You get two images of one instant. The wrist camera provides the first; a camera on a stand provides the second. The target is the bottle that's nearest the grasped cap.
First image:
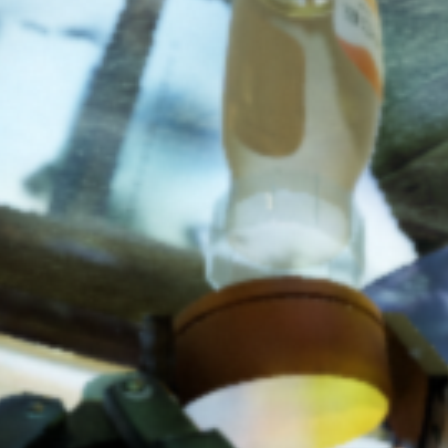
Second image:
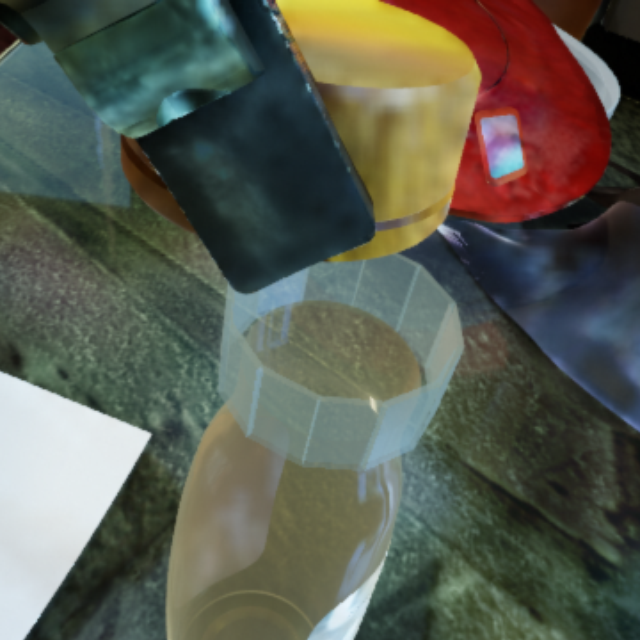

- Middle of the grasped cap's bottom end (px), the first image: (274, 335)
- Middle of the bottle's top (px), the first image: (284, 273)
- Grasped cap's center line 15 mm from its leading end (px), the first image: (280, 389)
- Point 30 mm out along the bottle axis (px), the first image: (276, 363)
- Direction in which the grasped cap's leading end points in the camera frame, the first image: [0.00, -0.83, 0.56]
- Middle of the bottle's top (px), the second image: (346, 311)
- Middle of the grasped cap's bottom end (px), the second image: (289, 176)
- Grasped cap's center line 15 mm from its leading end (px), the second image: (300, 83)
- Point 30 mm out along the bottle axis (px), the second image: (380, 184)
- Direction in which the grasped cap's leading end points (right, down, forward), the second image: [-0.17, 0.77, 0.62]
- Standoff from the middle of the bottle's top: 30.5 mm
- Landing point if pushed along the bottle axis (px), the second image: (267, 310)
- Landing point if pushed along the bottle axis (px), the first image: (283, 240)

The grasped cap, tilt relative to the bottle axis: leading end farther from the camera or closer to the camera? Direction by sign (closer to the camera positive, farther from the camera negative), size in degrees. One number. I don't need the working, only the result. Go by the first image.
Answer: -1

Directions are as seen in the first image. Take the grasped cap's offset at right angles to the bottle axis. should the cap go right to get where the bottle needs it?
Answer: yes

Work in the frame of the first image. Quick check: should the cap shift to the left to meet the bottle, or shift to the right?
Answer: It should shift to the right.

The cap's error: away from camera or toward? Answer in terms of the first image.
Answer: Toward the camera.

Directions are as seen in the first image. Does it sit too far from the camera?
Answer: No.

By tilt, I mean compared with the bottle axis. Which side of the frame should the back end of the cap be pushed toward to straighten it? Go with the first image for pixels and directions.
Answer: Left

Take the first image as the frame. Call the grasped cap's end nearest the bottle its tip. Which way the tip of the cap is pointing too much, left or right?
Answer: It points too much to the left.
